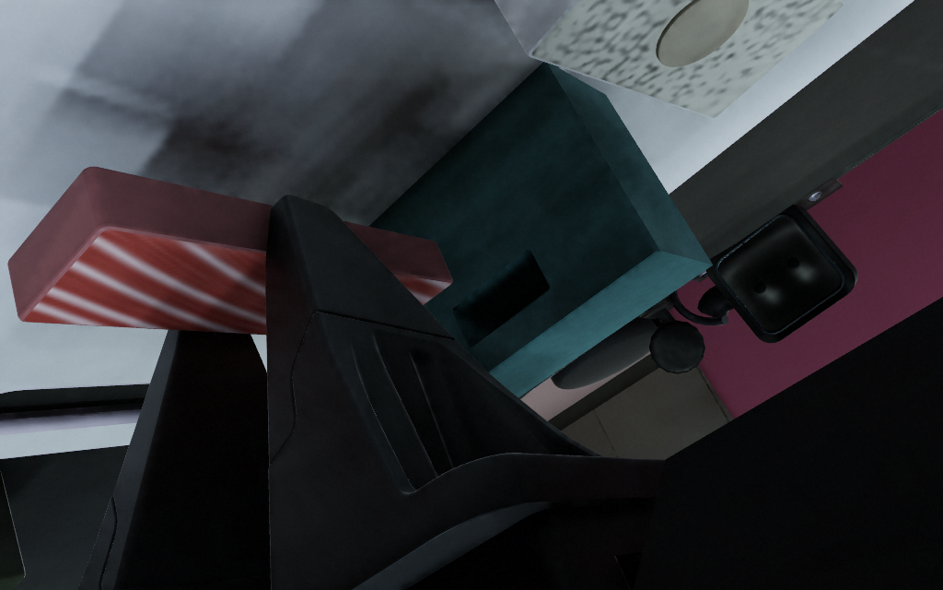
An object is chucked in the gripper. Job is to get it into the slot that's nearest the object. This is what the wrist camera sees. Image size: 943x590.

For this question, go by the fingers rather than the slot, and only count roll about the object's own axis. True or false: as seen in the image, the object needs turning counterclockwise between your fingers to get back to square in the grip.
True
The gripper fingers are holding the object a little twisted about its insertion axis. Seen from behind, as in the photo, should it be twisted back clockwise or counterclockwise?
Counterclockwise
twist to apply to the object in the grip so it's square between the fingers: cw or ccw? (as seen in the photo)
ccw
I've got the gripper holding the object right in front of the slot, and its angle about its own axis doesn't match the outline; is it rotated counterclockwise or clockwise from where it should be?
It's rotated 2° clockwise from where it should be.
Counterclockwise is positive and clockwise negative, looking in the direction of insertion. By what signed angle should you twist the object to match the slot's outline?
+2°
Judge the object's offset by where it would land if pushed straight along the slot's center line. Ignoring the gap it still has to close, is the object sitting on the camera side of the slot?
No
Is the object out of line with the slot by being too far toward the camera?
No
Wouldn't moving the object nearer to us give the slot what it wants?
Yes
